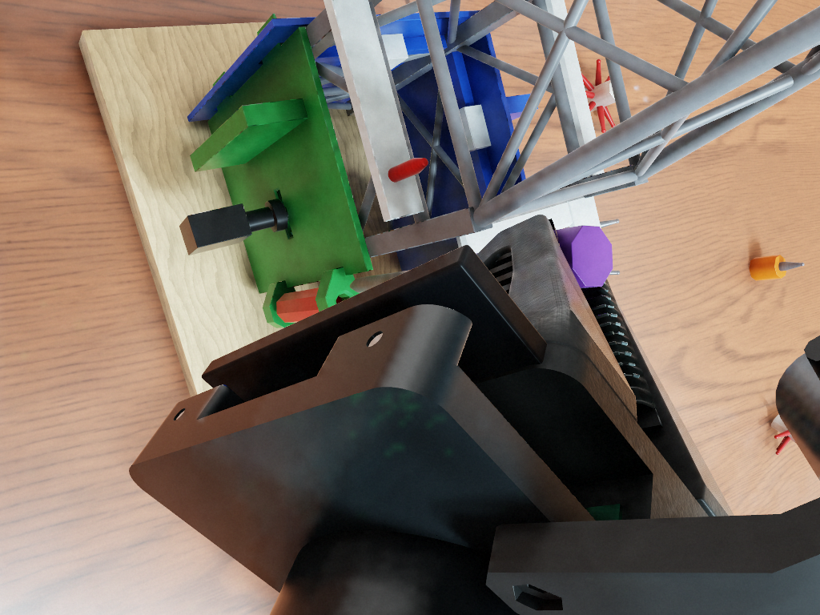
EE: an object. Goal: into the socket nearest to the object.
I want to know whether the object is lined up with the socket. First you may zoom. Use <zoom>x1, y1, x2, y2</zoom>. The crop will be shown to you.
<zoom>300, 230, 400, 330</zoom>
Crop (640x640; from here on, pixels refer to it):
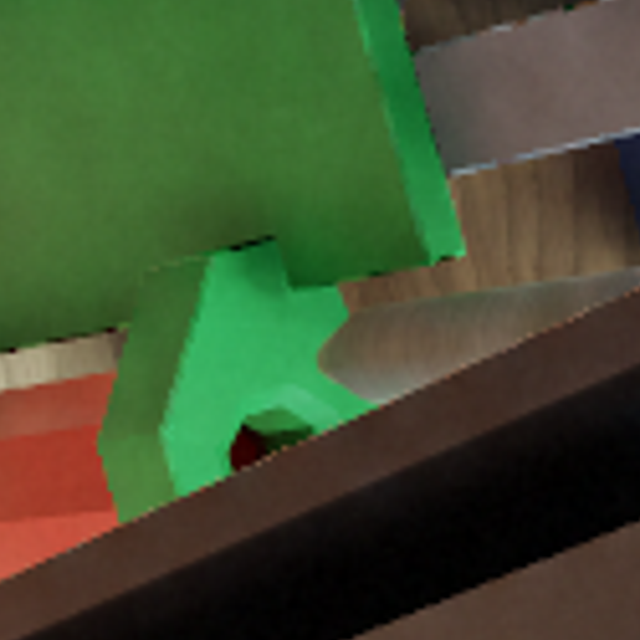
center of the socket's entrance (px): [285, 458]
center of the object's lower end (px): [330, 360]
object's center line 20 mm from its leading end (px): [495, 339]
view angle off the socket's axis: 28°
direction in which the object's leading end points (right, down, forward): [-0.56, 0.03, 0.83]
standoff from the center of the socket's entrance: 0.0078 m
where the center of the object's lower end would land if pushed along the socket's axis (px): [273, 369]

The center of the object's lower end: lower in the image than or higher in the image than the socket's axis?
higher

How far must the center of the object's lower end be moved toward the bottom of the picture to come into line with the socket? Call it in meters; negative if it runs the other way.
0.0058

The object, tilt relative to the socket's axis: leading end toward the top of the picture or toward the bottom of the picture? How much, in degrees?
up, 1°
